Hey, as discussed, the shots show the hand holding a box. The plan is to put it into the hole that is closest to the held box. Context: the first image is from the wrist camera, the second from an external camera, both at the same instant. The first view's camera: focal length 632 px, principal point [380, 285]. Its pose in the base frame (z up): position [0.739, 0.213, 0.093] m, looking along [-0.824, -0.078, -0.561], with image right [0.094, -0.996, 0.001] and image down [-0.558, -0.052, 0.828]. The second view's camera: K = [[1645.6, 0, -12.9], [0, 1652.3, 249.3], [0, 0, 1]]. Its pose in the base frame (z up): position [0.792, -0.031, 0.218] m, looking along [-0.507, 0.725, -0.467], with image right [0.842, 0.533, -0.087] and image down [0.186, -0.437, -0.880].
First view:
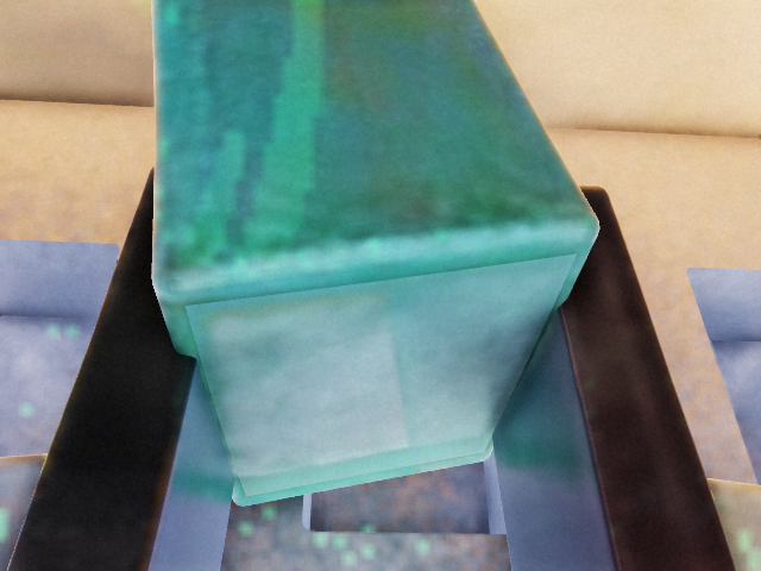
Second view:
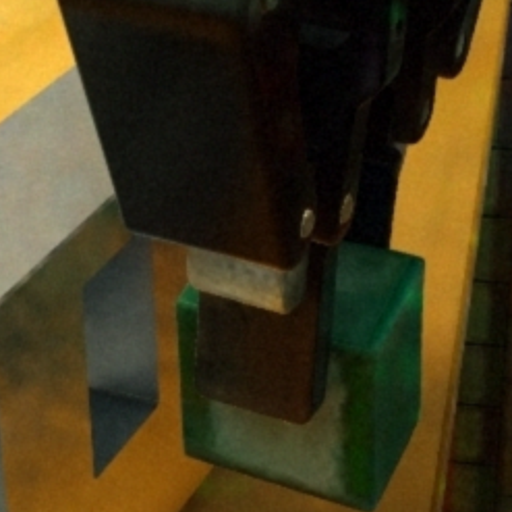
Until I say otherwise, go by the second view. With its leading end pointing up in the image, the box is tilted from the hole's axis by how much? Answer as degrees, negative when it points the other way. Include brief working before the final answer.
Leading end at [204, 335]
30 mm back along its center line: [355, 376]
If it were straight, that would be at [355, 367]
The difference has a component of 8.9 px down in the image
At about 5.49 px/mm, that's 8.9 / 5.49 = 1.6 mm
Its tail end leans asin(1.6 / 30) = 3° that way, so its leading end points up in the image
Final answer: 3
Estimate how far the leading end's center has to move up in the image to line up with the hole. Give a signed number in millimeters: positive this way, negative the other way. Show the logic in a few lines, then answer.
Leading end at [204, 335], hole at [122, 349]
Gap along the axis ≈ 11.8 mm
Pushed straight in, it lands at [148, 323]
Its miss has a component of 31.7 px up in the image
Scale that way ≈ 5.22 px/mm
Offset = 31.7 / 5.22 = 6.1 mm
Final answer: -6.1
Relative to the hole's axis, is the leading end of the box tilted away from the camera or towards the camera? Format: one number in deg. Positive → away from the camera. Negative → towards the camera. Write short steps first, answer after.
If it were straight, the box would be seen about 69° from end-on
It's seen about 72° from end-on
Its tail end leans 72 - 69 = 3° away from the camera, so its leading end points towards the camera
Final answer: -3
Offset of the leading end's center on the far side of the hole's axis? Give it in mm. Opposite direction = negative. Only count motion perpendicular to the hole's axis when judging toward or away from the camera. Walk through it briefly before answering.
The second view: leading end at [204, 335], hole at [122, 349]
The first view: leading end at [333, 329], hole at [413, 375]
Let g be the gap along the axis, d the offset away from the second view's camera, and s the offset downward in the second view
s ≈ -6.1 mm
In the second view it looks 14.6 mm out along the axis: 0.92 g + 0.4 d = 14.6
In the first view it looks -11.0 mm across the axis (right is positive): -0.94 d + 0.35 s = -11.0
Solving: g = 11.8 mm, d = 9.4 mm
Final answer: 9.4
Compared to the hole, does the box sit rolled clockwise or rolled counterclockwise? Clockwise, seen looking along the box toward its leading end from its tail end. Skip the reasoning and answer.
counterclockwise
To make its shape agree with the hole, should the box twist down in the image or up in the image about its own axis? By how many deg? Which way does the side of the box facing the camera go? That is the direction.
up, 12°
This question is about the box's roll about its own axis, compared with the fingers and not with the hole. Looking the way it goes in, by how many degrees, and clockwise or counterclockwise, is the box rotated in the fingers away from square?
It's rotated 12° counterclockwise away from square.
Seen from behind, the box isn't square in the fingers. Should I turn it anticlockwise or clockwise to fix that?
clockwise
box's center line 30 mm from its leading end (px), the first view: [332, 135]
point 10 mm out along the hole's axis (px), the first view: [421, 341]
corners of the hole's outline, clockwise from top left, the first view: [318, 252], [498, 259], [533, 535], [298, 531]
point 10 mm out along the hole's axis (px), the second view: [170, 360]
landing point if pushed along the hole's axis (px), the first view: [333, 371]
